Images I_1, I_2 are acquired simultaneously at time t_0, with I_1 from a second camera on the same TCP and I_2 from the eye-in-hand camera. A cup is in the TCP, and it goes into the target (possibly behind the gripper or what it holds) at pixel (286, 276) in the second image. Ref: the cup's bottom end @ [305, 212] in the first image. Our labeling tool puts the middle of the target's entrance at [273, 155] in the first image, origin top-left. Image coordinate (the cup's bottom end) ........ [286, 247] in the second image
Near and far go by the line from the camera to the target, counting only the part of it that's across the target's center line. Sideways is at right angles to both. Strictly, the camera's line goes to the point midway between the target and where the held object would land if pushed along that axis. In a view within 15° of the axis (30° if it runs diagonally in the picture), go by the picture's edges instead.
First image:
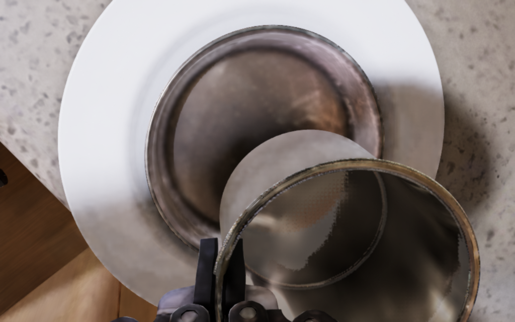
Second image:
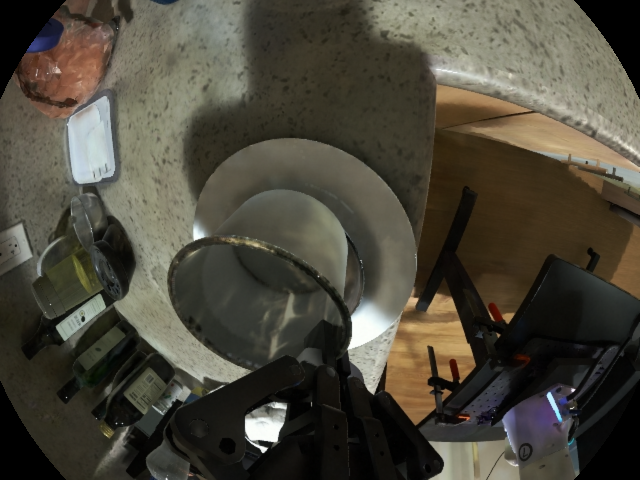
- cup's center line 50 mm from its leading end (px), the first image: [329, 255]
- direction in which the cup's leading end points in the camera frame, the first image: [-0.10, -0.25, 0.96]
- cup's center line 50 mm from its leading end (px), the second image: [266, 289]
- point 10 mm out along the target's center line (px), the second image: [282, 282]
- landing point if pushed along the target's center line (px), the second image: [291, 242]
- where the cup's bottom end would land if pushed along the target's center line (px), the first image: [298, 206]
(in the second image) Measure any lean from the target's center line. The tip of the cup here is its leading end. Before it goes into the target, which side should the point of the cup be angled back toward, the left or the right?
It should be angled back toward the right.
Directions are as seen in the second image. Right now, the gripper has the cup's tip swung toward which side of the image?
Left
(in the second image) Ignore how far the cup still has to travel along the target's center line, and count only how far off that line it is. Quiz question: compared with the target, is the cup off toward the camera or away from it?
Toward it
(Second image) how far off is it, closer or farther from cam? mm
closer, 30.5 mm
